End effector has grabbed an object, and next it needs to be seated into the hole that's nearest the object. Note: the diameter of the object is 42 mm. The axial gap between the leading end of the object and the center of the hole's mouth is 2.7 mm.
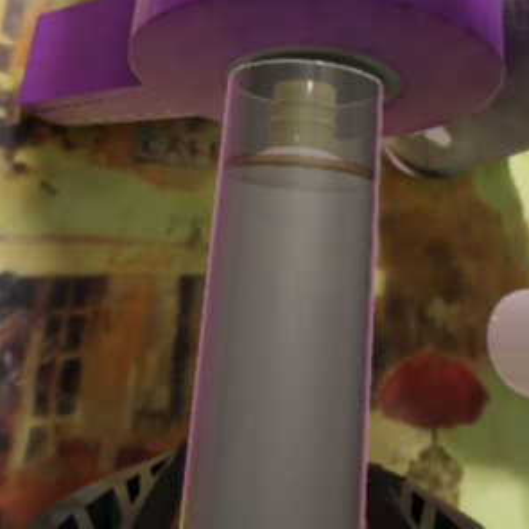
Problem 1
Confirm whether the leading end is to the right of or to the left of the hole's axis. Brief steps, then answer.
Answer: Leading end at (305, 85), hole at (312, 84)
Gap along the axis ≈ 2.7 mm
Pushed straight in, it lands at (306, 76)
Its miss has a component of 7.1 px to the left
Scale that way ≈ 3.58 px/mm
Offset = 7.1 / 3.58 = 2.0 mm
=> Left

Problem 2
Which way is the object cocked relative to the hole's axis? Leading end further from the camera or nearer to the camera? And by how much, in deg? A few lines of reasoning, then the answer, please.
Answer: If it were straight, the object would be seen about 68° from end-on
It's seen about 73° from end-on
Its back end leans 73 - 68 = 5° further from the camera, so its leading end points nearer to the camera
=> 5° nearer

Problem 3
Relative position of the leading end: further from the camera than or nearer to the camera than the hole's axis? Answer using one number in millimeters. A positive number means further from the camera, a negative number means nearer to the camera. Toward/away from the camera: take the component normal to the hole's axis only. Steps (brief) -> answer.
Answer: Leading end at (305, 85), hole at (312, 84)
Gap along the axis ≈ 2.7 mm
Pushed straight in, it lands at (306, 76)
Its miss has a component of 7.1 px nearer to the camera
Scale that way ≈ 1.38 px/mm
Offset = 7.1 / 1.38 = 5.1 mm
=> -5.1
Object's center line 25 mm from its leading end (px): (298, 175)
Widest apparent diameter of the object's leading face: 154 px
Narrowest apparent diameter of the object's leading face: 46 px
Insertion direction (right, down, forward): [0.08, -0.93, 0.36]
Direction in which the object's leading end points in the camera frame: [0.08, -0.96, 0.27]
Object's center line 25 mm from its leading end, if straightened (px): (299, 174)
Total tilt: 5°
